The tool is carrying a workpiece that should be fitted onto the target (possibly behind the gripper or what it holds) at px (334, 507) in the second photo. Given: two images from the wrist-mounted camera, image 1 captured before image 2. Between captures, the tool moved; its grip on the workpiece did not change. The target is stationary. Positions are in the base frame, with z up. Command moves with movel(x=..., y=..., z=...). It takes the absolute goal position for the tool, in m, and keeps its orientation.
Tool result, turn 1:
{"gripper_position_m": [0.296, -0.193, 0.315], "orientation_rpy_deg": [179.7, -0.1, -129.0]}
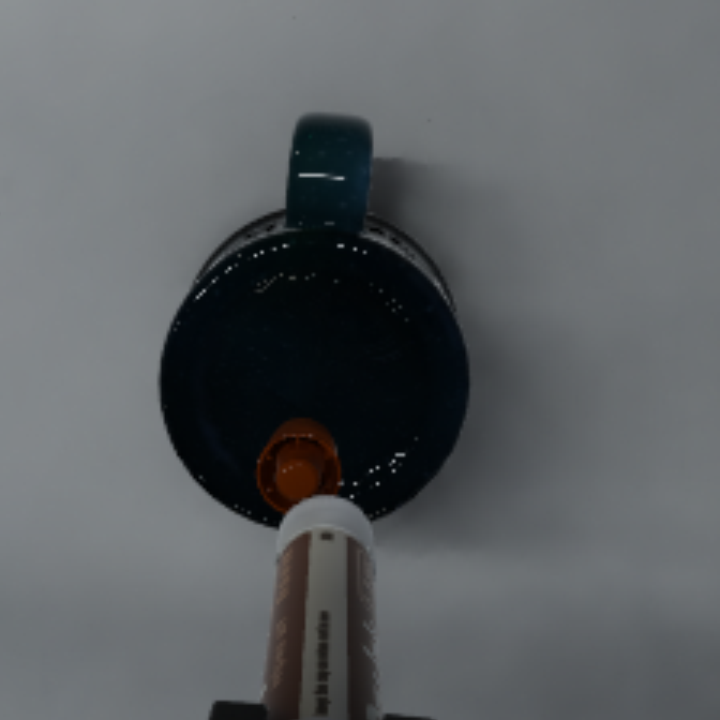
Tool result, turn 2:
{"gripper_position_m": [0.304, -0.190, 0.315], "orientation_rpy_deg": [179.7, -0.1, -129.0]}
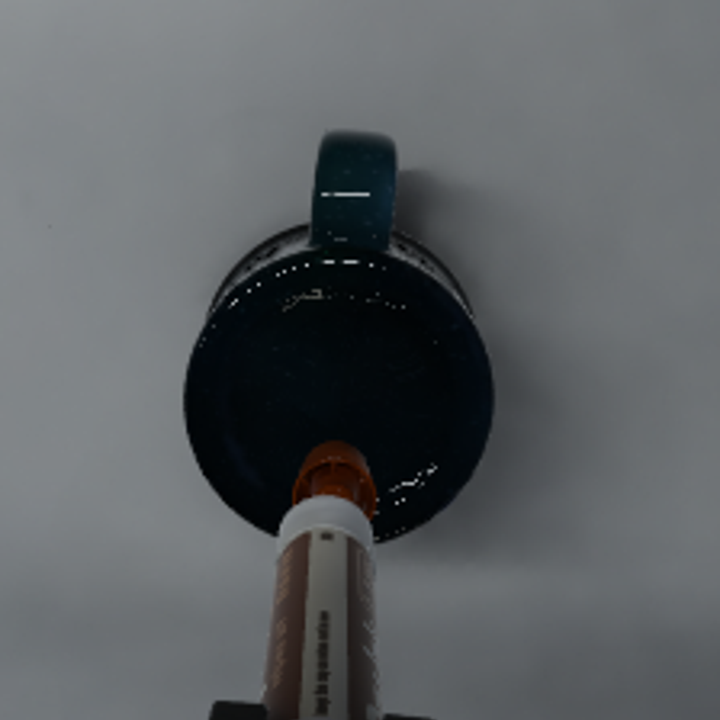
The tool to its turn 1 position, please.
movel(x=0.296, y=-0.193, z=0.315)

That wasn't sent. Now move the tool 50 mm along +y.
movel(x=0.304, y=-0.140, z=0.315)
